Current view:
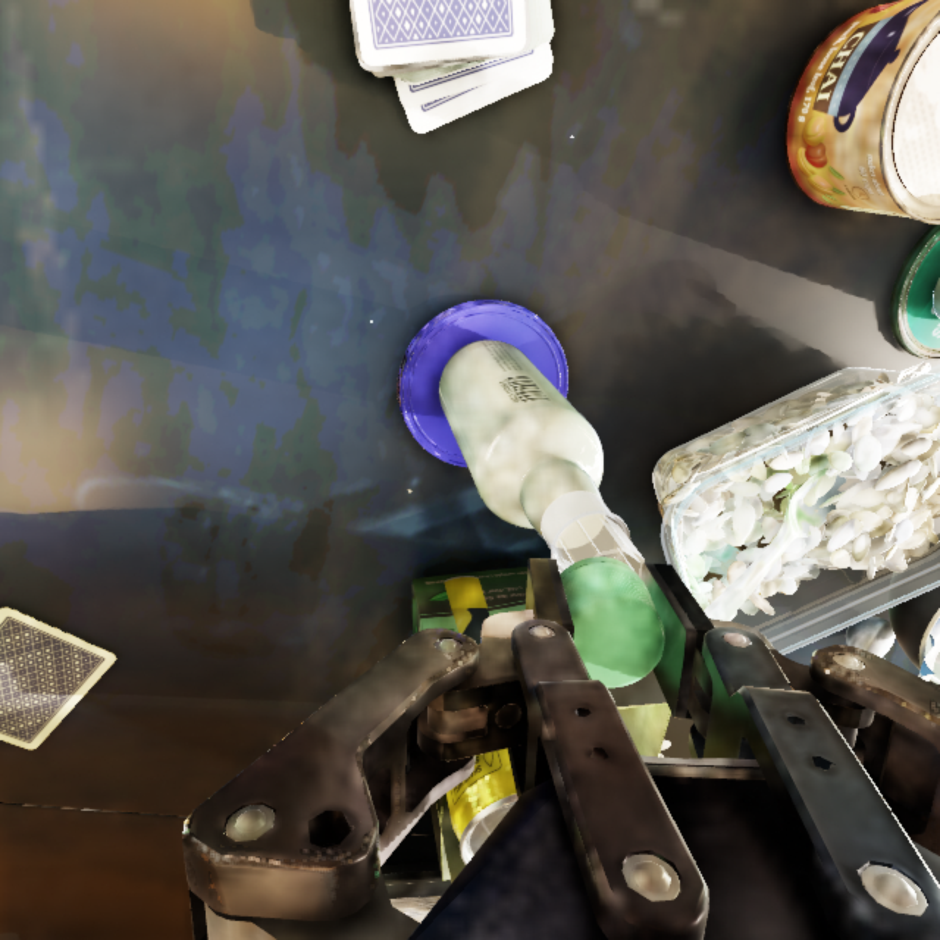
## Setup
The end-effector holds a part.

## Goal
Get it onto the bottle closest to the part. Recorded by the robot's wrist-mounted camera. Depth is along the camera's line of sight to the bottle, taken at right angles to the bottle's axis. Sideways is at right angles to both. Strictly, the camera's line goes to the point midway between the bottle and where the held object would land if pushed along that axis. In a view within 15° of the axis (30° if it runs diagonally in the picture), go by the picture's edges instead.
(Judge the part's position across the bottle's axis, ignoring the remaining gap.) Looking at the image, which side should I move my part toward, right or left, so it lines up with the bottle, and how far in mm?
Right, 6.3 mm
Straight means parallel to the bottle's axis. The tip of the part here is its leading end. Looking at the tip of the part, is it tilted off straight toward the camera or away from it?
Away
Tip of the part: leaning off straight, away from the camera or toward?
Away
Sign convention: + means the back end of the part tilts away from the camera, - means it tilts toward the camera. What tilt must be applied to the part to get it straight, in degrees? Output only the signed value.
+15.0
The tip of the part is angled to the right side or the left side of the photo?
It is angled to the right side.
